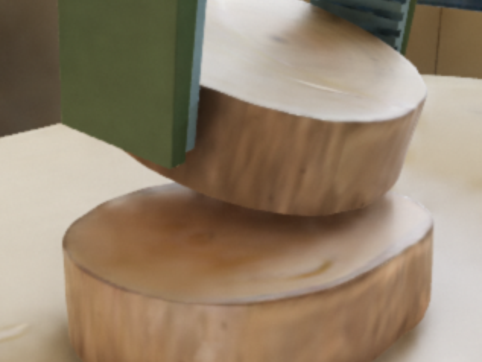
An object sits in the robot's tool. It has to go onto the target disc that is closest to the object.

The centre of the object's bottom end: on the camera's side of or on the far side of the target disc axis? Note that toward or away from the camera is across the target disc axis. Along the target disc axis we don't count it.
Far side

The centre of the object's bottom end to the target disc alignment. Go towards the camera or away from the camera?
Towards

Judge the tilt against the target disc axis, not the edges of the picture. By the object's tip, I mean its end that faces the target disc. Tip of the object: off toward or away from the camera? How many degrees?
Away, 11°

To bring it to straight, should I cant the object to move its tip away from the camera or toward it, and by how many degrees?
Tip toward the camera, 11°

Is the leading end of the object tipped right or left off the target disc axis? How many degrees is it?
15 deg left

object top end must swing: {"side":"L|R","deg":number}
{"side":"L","deg":15}

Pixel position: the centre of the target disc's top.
x=261, y=224

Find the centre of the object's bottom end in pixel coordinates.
x=239, y=116

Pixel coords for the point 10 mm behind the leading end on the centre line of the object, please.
x=252, y=73

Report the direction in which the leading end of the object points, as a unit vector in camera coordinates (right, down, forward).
[-0.32, 0.85, 0.42]

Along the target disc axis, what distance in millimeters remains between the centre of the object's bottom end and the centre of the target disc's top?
14.7 mm

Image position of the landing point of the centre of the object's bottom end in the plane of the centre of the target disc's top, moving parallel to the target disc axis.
x=238, y=182

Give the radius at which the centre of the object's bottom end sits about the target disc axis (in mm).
24.8
